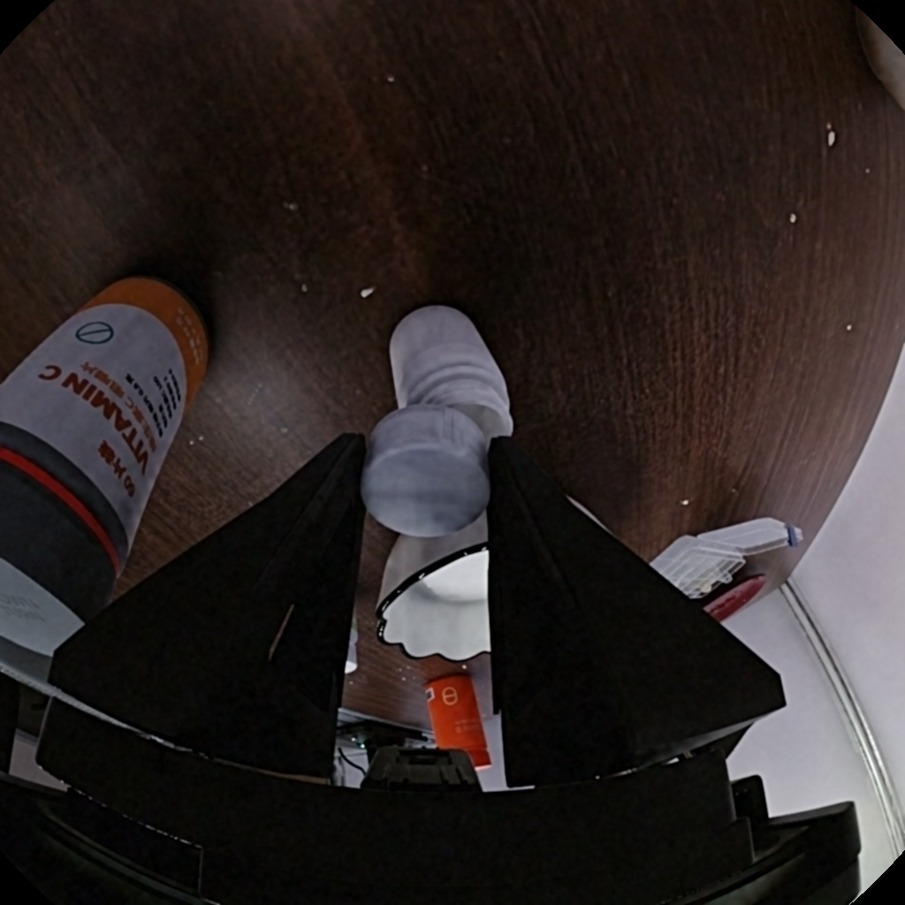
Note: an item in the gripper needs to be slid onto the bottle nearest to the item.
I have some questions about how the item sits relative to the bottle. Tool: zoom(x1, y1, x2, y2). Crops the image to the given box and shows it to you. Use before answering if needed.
zoom(300, 300, 650, 650)
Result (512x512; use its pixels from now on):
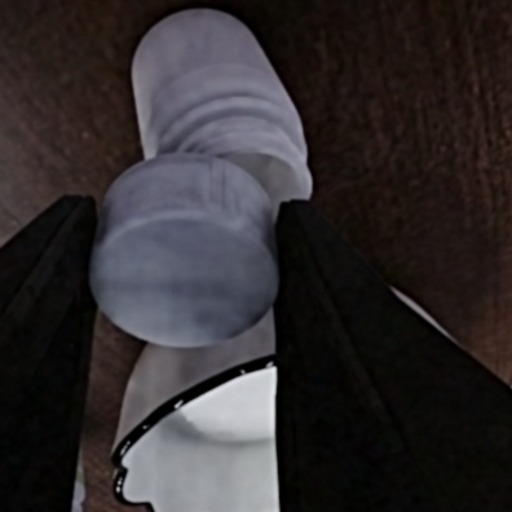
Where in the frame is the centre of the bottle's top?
(244, 204)
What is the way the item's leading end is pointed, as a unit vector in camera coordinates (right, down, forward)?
[-0.01, -0.62, 0.78]
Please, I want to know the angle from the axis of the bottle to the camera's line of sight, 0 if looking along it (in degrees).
42.2°
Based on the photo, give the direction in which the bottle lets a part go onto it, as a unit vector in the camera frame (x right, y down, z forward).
[-0.19, -0.66, 0.73]
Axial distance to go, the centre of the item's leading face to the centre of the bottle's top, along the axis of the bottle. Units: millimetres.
5.0 mm
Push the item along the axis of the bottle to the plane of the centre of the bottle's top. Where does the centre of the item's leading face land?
(182, 206)
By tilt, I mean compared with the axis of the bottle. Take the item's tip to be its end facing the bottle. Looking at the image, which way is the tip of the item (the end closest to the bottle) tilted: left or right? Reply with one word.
right
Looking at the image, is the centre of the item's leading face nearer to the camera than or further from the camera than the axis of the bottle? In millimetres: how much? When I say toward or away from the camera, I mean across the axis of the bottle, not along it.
Nearer, 3.4 mm
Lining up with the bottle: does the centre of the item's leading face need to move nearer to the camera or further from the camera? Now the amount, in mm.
Further, 3.4 mm
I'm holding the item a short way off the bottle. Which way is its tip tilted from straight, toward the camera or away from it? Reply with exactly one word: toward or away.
away
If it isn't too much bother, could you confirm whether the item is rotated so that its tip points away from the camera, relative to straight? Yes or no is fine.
Yes
